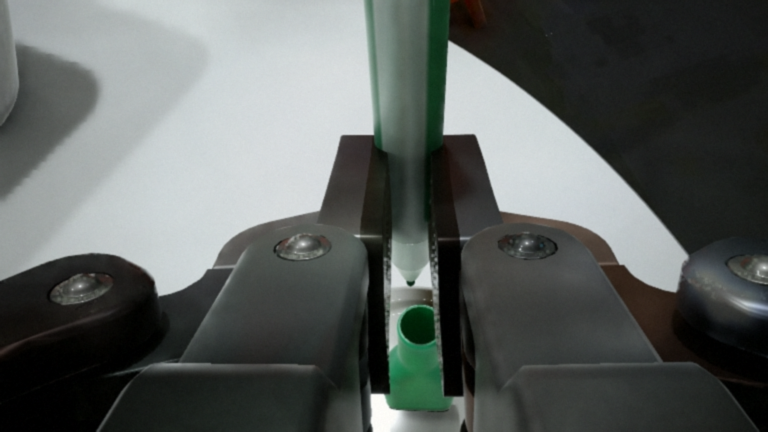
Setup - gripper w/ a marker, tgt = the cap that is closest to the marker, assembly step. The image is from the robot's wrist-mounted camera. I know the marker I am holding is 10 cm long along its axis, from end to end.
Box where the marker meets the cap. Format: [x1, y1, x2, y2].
[310, 190, 510, 390]
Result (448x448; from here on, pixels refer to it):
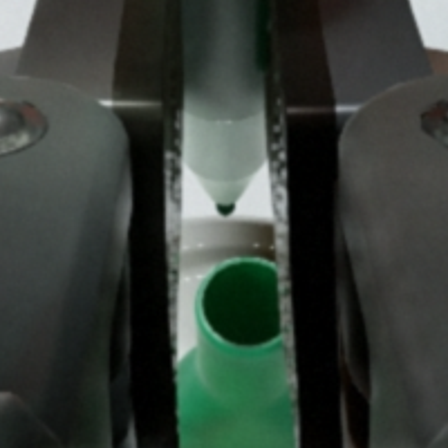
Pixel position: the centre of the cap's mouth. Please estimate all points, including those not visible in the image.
[247, 303]
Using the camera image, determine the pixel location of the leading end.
[225, 217]
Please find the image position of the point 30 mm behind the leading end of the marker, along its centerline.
[222, 31]
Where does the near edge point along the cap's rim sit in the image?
[247, 346]
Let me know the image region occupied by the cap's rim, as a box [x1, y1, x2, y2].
[201, 261, 294, 346]
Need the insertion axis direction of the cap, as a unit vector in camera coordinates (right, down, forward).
[0.04, 0.58, 0.81]
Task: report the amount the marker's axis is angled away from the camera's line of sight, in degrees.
28 deg
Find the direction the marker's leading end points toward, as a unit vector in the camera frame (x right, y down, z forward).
[0.04, 0.57, 0.82]
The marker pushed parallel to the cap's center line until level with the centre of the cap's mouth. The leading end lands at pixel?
[225, 284]
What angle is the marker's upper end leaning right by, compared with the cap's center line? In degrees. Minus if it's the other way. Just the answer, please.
0
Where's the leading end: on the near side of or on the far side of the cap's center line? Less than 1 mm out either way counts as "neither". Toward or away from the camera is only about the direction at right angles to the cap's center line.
Far side
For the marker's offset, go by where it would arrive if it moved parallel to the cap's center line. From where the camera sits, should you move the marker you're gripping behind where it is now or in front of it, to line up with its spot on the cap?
In front
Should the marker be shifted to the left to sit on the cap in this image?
No
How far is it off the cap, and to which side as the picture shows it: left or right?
2.3 mm to the left
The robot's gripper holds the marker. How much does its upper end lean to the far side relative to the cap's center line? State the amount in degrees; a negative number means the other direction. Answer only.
-1
